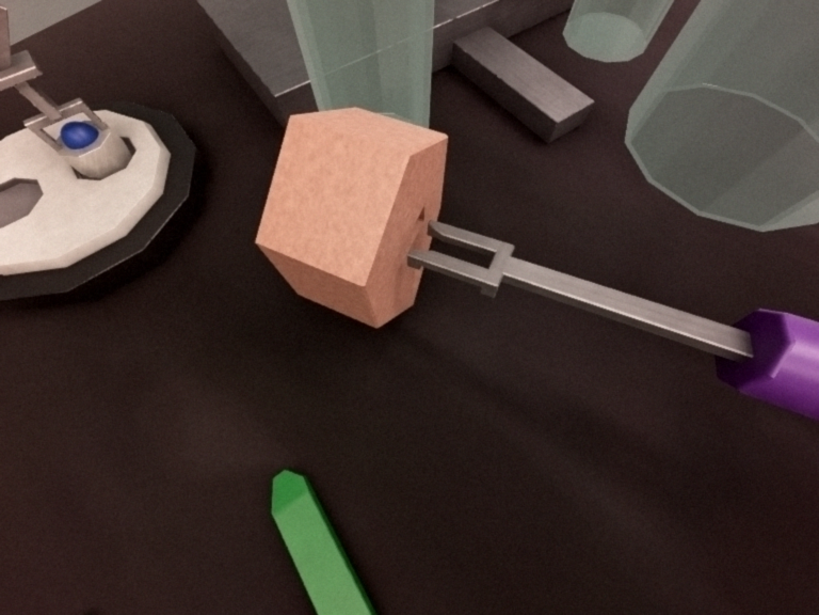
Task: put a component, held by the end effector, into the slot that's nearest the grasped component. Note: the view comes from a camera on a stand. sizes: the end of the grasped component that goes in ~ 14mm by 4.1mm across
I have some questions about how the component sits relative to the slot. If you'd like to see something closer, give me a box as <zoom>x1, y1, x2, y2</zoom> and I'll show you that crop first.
<zoom>320, 100, 600, 380</zoom>
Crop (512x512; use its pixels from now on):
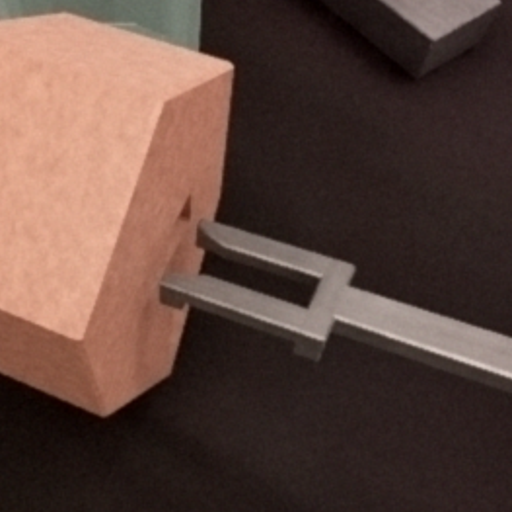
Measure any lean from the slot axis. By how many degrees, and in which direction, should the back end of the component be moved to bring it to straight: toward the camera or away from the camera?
4°, away from the camera
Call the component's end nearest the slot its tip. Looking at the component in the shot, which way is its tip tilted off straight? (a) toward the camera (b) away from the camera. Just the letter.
b
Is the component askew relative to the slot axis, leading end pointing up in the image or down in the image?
Down
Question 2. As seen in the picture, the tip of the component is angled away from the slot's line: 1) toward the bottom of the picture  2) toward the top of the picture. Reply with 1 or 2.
1
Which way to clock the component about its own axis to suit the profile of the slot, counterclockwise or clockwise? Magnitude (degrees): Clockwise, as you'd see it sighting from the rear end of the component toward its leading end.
Counterclockwise, 12°
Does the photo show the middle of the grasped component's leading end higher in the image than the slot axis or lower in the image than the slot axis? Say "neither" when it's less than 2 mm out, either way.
neither
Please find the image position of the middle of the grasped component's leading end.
(180,259)
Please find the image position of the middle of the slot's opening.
(167,250)
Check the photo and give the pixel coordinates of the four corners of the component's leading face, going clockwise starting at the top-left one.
(201,216), (200,239), (158,303), (157,281)
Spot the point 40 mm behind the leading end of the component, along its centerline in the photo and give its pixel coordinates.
(486,360)
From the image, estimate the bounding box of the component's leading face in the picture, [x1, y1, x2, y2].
[157, 216, 201, 303]
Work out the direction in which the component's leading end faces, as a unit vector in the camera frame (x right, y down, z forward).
[-0.90, -0.35, 0.25]
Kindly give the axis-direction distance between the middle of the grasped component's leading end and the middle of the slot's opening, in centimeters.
0.2 cm
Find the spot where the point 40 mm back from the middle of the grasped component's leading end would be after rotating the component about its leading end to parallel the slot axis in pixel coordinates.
(475,368)
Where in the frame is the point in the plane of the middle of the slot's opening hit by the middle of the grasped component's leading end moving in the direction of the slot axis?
(165,253)
